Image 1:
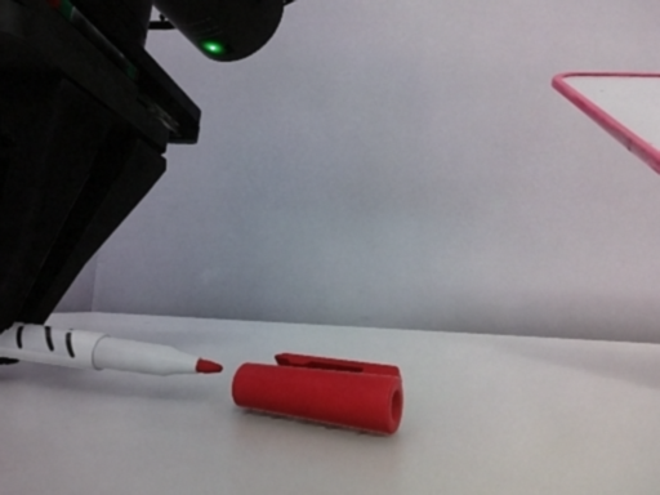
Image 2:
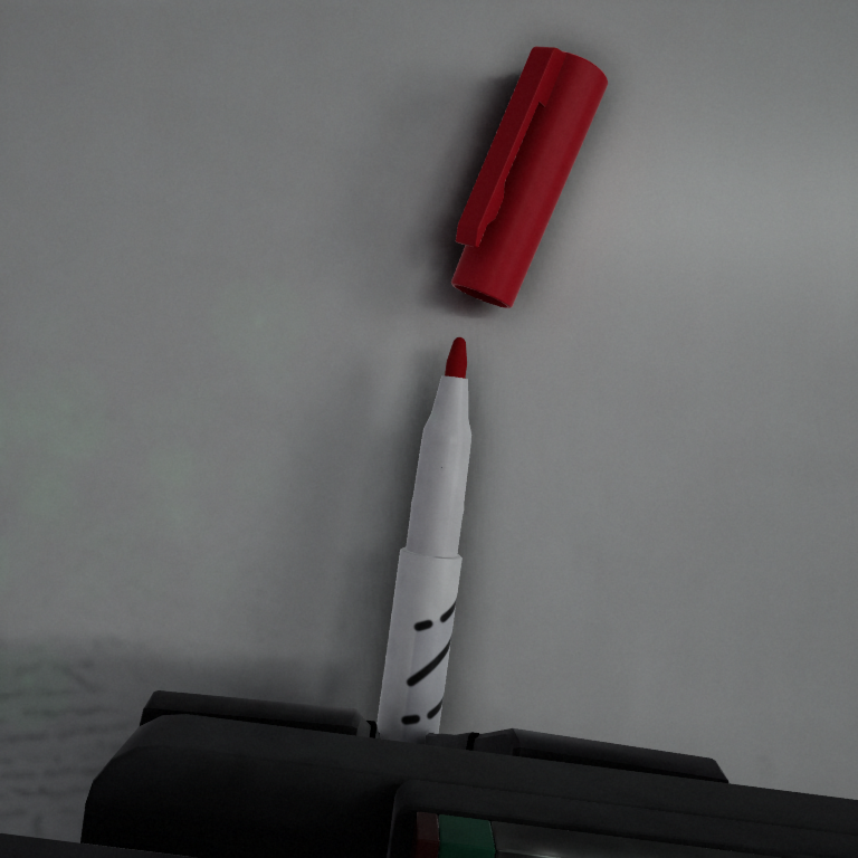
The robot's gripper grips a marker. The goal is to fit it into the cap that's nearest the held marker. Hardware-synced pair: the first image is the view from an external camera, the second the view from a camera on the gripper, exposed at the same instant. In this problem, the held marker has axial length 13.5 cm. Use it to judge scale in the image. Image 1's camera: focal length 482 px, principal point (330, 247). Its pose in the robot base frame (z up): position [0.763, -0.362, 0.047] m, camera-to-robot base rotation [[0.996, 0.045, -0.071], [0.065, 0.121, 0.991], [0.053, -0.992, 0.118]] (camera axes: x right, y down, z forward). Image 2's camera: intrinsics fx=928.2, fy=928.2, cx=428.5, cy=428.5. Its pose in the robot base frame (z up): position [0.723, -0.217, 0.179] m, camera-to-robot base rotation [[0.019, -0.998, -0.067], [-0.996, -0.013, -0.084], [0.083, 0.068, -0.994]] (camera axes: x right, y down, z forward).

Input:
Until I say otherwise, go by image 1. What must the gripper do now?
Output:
Swing the marker's back end 15° farther from the camera, pivoting on its leading end. Shift the marker 3.1 mm down in the image. Then push it straight in.
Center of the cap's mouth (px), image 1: (244, 384)
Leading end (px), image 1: (222, 369)
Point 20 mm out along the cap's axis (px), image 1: (182, 376)
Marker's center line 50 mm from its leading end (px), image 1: (57, 345)
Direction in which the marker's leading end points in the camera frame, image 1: [0.98, 0.08, -0.19]
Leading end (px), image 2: (460, 336)
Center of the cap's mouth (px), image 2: (480, 296)
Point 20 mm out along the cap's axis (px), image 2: (435, 408)
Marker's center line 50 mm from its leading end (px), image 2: (419, 643)
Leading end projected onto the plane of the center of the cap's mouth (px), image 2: (478, 292)
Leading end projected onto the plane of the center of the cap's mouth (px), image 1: (246, 372)
